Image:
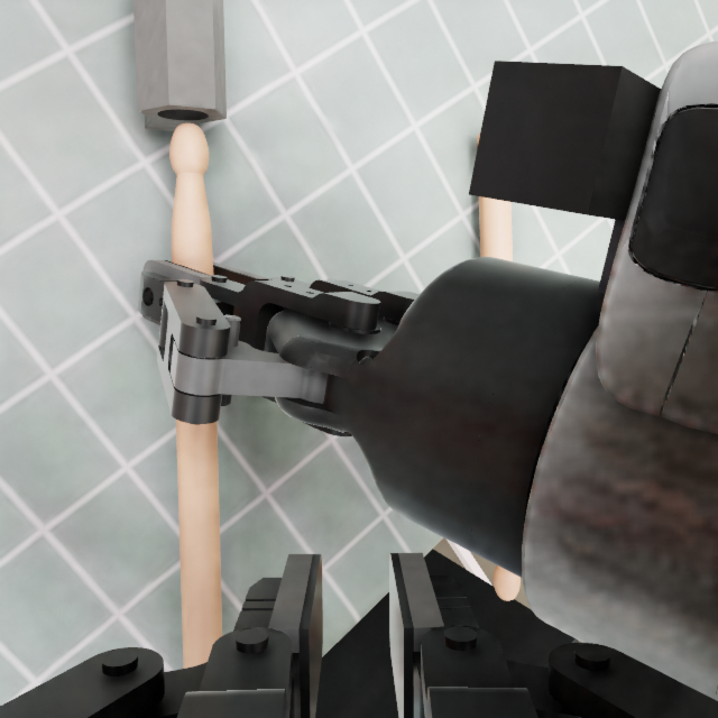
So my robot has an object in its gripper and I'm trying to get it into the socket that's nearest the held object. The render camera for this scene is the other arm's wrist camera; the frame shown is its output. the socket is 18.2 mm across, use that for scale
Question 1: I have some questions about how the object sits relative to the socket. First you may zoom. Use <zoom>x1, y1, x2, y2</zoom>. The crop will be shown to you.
<zoom>80, 80, 300, 300</zoom>
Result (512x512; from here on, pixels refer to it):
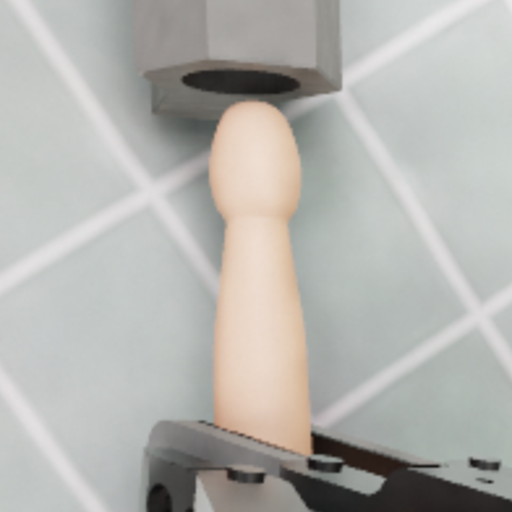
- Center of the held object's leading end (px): (253, 102)
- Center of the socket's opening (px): (241, 82)
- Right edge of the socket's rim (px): (300, 84)
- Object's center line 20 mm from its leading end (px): (257, 234)
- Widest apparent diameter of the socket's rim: 119 px
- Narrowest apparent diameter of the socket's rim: 25 px
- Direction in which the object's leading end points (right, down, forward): [0.00, -0.99, -0.11]
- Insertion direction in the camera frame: [-0.01, -0.99, -0.10]
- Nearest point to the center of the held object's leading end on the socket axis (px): (242, 105)
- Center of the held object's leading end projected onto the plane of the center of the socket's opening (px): (252, 79)
